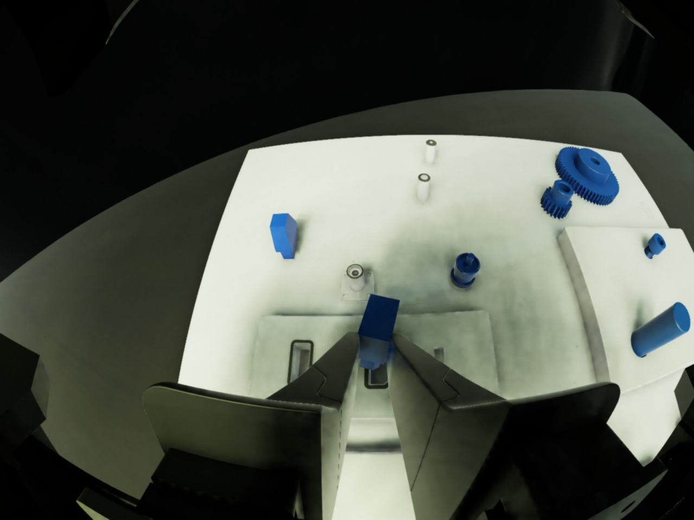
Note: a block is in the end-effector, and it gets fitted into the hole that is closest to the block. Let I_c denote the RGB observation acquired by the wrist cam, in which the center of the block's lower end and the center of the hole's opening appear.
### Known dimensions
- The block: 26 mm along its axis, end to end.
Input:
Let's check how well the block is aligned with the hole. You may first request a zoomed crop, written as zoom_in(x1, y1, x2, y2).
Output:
zoom_in(310, 290, 420, 400)
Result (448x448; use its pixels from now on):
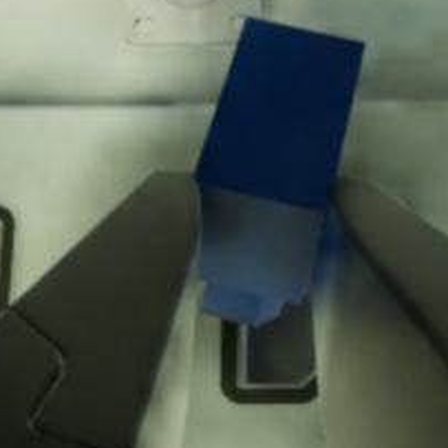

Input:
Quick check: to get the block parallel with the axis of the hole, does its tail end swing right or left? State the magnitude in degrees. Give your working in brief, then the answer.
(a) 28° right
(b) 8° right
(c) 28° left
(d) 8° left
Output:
Lower end at [255, 259]
20 mm back along its center line: [276, 149]
If it were straight, that would be at [248, 207]
The difference has a component of 30.1 px right
At about 10.58 px/mm, that's 30.1 / 10.58 = 2.8 mm
Its tail end leans asin(2.8 / 20) = 8° that way, so its lower end points left
Answer: d

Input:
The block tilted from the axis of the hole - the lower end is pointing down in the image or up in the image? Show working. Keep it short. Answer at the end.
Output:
Lower end at [255, 259]
20 mm back along its center line: [276, 149]
If it were straight, that would be at [248, 207]
The difference has a component of 60.8 px up in the image
At about 9.96 px/mm, that's 60.8 / 9.96 = 6.1 mm
Its tail end leans asin(6.1 / 20) = 18° that way, so its lower end points down in the image
Answer: Down

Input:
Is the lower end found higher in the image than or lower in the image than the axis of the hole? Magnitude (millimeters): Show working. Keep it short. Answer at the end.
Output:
Lower end at [255, 259], hole at [288, 301]
Gap along the axis ≈ 4.7 mm
Pushed straight in, it lands at [257, 269]
Its miss has a component of 33.1 px up in the image
Scale that way ≈ 8.57 px/mm
Offset = 33.1 / 8.57 = 3.9 mm
Answer: Higher, 3.9 mm
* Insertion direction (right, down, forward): [0.12, 0.53, 0.84]
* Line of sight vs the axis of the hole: 12°
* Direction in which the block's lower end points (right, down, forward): [-0.03, 0.77, 0.64]
